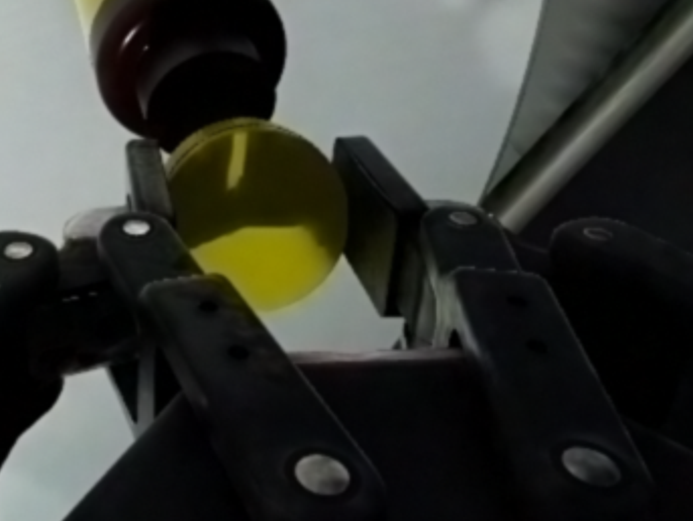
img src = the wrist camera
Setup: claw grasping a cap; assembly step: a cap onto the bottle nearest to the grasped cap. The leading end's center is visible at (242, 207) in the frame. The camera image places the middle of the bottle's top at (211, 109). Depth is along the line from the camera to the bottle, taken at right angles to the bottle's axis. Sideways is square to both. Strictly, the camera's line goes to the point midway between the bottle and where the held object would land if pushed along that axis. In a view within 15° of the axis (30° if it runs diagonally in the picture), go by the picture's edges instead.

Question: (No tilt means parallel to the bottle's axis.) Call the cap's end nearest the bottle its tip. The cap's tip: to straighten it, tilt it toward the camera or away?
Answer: Toward, by 28°.
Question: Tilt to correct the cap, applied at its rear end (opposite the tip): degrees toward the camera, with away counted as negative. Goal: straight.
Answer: -28°
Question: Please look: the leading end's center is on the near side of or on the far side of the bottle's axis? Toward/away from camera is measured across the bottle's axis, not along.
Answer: far side
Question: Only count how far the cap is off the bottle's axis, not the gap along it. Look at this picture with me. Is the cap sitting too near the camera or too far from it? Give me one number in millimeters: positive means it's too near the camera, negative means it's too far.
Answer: -7.9 mm
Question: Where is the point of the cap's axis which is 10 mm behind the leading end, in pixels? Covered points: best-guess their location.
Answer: (251, 218)
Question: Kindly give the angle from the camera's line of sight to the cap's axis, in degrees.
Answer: 17°
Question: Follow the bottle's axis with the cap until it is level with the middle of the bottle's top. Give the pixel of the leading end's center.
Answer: (212, 136)
